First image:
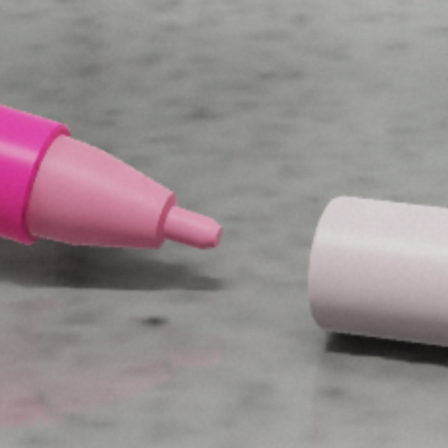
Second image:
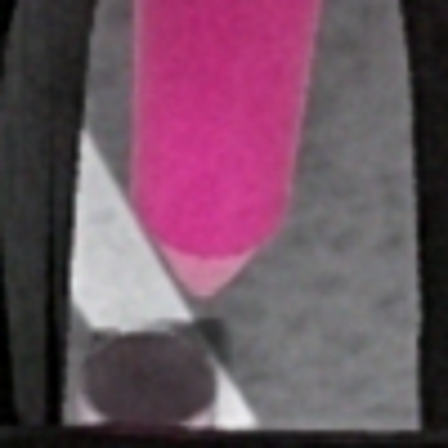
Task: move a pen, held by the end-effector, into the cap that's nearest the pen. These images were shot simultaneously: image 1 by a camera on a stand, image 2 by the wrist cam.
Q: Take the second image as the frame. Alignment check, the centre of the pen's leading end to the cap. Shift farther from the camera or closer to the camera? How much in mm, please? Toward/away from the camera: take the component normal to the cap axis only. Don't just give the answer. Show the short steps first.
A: The second image: leading end at [201, 286], cap at [147, 381]
The first image: leading end at [218, 237], cap at [331, 263]
Let g be the gap along the axis, d the offset away from the second image's camera, and s the offset to the right in the second image
s ≈ 5.7 mm
In the second image it looks 11.3 mm out along the axis: 0.56 g + 0.83 d - 0.02 s = 11.3
In the first image it looks 14.0 mm out along the axis: 0.95 g - 0.19 d - 0.26 s = 14.0
Solving: g = 16.8 mm, d = 2.4 mm
Answer: 2.4 mm closer

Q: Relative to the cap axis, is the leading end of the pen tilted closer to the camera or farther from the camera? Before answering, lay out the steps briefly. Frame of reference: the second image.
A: If it were straight, the pen would be seen about 37° from end-on
It's seen about 26° from end-on
Its rear end leans 37 - 26 = 11° closer to the camera, so its leading end points farther from the camera
Answer: Farther

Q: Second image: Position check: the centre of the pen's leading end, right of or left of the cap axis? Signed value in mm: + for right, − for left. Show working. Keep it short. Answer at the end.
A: Leading end at [201, 286], cap at [147, 381]
Gap along the axis ≈ 16.9 mm
Pushed straight in, it lands at [197, 368]
Its miss has a component of 49.7 px right
Scale that way ≈ 8.74 px/mm
Offset = 49.7 / 8.74 = 5.7 mm
Answer: +5.7

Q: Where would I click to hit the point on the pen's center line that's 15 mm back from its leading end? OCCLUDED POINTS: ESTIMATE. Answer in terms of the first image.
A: [105, 202]

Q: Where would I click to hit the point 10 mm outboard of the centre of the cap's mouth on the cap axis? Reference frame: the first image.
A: [253, 253]

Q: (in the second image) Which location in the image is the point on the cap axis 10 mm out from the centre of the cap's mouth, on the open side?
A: [148, 334]

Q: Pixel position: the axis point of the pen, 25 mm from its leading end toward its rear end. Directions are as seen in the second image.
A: [210, 183]

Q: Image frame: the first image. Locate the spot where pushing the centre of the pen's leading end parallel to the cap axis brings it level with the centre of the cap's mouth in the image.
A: [348, 253]

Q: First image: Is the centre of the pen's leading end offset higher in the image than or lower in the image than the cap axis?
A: Higher

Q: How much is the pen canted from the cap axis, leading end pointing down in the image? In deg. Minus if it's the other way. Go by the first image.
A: +10

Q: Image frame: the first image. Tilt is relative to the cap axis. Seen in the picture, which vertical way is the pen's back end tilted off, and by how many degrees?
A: Up, 10°
